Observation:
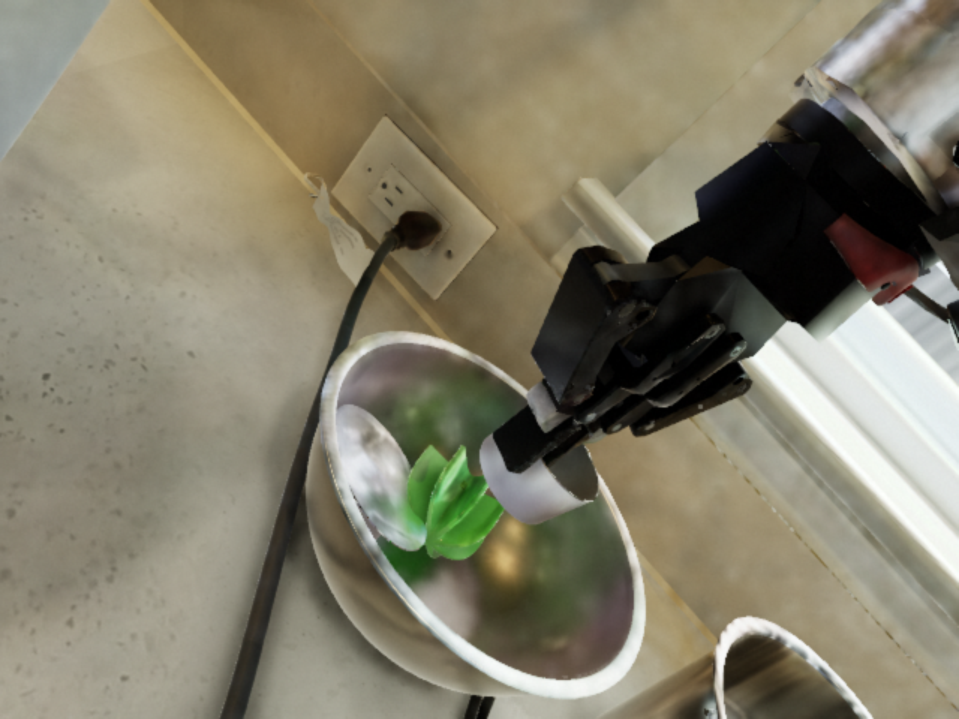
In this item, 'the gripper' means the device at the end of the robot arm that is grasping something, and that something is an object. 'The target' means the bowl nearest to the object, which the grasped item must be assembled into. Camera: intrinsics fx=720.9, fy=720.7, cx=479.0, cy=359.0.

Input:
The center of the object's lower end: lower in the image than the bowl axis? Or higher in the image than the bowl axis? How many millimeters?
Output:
lower, 1 mm
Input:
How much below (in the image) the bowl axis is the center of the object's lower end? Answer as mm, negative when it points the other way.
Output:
1
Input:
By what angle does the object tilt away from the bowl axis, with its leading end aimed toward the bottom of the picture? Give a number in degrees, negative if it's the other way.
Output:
-7
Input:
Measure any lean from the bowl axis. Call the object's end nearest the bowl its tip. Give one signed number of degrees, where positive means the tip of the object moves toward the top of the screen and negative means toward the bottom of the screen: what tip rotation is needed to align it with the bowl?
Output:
-7
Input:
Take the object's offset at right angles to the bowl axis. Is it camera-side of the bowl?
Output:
Yes.
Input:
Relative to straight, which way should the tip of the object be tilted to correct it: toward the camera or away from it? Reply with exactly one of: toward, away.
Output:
away
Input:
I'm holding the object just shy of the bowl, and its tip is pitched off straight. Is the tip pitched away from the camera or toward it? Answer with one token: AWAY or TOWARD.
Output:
TOWARD
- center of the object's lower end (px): [511, 480]
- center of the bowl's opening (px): [500, 487]
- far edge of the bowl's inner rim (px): [564, 434]
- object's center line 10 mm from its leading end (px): [527, 470]
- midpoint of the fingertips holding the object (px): [514, 458]
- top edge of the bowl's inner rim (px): [383, 341]
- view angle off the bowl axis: 58 deg
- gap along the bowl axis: 8 mm
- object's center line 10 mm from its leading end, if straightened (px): [525, 469]
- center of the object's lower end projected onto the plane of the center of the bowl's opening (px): [499, 490]
